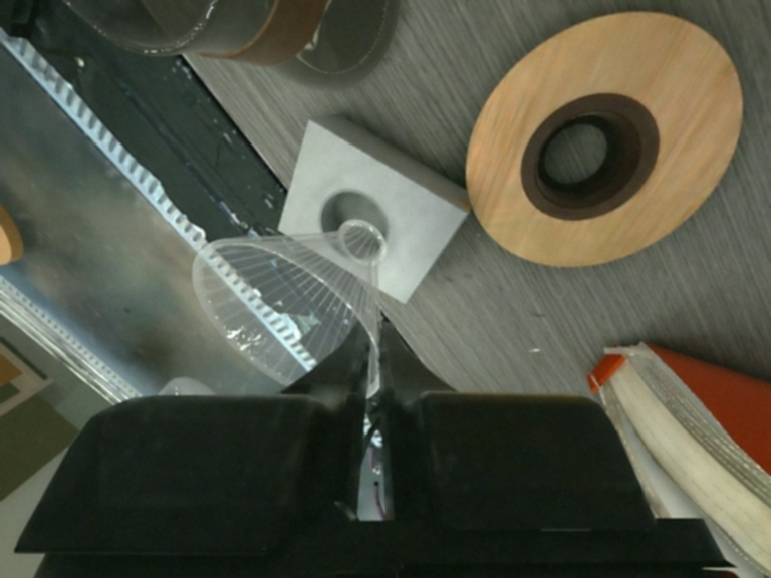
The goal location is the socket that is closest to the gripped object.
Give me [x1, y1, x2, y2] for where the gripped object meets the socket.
[240, 100, 500, 360]
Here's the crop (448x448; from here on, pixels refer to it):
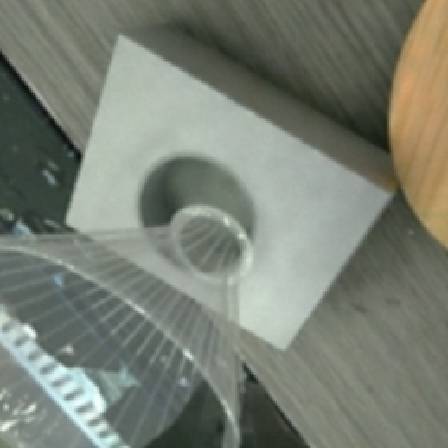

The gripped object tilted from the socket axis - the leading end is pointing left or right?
Right

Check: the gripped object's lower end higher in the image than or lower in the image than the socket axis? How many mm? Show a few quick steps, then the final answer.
Leading end at (211, 246), socket at (194, 218)
Gap along the axis ≈ 11.8 mm
Pushed straight in, it lands at (222, 234)
Its miss has a component of 13.4 px down in the image
Scale that way ≈ 2.51 px/mm
Offset = 13.4 / 2.51 = 5.3 mm
=> Lower, 5.3 mm

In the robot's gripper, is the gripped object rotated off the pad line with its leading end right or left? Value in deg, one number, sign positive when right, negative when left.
23

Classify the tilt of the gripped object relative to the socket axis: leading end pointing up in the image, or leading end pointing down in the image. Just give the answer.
Up

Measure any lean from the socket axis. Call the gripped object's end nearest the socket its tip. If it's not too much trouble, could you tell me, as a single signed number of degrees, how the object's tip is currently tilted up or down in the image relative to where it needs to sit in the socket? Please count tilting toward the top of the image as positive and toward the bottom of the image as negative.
+9°

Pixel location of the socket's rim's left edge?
(139, 212)

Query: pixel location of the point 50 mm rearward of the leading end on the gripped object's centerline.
(138, 331)

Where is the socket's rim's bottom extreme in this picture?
(197, 272)

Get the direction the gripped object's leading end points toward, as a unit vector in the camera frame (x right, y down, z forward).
[0.39, -0.61, 0.69]
